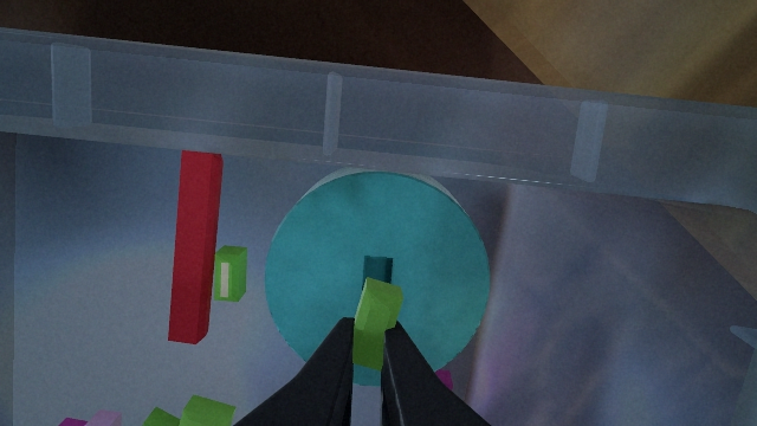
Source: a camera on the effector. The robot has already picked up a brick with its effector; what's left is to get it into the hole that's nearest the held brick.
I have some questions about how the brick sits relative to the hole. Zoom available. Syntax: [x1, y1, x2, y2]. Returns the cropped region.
[280, 200, 480, 400]
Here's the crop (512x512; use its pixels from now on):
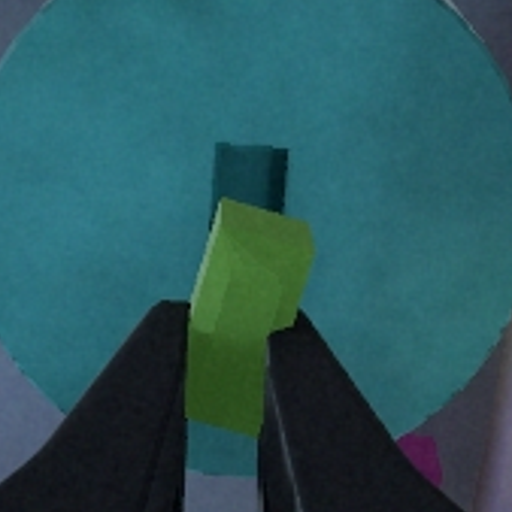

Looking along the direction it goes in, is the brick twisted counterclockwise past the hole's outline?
No.

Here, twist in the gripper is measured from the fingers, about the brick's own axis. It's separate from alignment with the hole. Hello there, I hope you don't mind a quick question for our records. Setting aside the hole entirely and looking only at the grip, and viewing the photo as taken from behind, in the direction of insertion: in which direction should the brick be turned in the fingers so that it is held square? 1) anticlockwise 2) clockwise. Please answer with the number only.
1

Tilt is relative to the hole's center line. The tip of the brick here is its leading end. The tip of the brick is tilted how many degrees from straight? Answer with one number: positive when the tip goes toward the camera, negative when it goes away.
-6°

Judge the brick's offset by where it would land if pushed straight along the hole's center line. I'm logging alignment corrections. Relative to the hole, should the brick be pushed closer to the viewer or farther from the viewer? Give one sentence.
It should be pushed farther from the viewer.

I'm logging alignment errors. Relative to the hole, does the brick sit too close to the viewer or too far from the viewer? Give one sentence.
It sits too close to the viewer.
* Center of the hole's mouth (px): (247, 215)
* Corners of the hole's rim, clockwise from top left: (214, 142), (290, 148), (279, 287), (204, 282)
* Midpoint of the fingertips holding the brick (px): (225, 359)
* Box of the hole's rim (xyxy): [204, 142, 290, 287]
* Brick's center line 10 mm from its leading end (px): (238, 334)
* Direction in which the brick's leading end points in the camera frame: [-0.01, -0.10, 0.99]
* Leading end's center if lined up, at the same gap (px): (241, 349)
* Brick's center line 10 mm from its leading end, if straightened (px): (236, 345)
